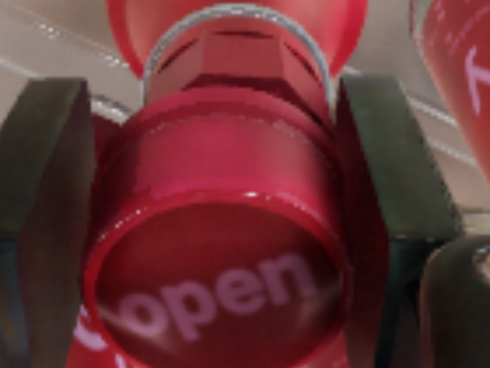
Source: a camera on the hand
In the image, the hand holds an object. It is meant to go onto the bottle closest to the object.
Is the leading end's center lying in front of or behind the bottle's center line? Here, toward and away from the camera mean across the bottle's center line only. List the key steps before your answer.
Leading end at (219,198), bottle at (235,164)
Gap along the axis ≈ 3.3 mm
Pushed straight on, it lands at (219,183)
Its miss has a component of 19.7 px away from the viewer
Scale that way ≈ 7.29 px/mm
Offset = 19.7 / 7.29 = 2.7 mm
=> behind
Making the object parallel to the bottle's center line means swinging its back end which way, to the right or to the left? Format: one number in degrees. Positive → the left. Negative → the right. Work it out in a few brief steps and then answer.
Leading end at (219,198)
10 mm back along its center line: (218,253)
If it were straight, that would be at (217,248)
The difference has a component of 1.3 px to the right
At about 9.42 px/mm, that's 1.3 / 9.42 = 0.1 mm
Its back end leans asin(0.1 / 10) = 1° that way, so its leading end points to the left
=> 1
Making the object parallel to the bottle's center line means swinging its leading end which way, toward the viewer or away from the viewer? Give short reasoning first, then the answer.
If it were straight, the object would be seen about 32° from end-on
It's seen about 36° from end-on
Its back end leans 36 - 32 = 4° away from the viewer, so its leading end points toward the viewer
=> away
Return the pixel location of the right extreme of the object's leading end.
(344,199)
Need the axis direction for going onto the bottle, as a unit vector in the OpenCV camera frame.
[0.02, -0.55, 0.84]
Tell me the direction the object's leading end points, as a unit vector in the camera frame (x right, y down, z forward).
[0.01, -0.60, 0.80]
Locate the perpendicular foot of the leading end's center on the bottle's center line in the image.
(235,178)
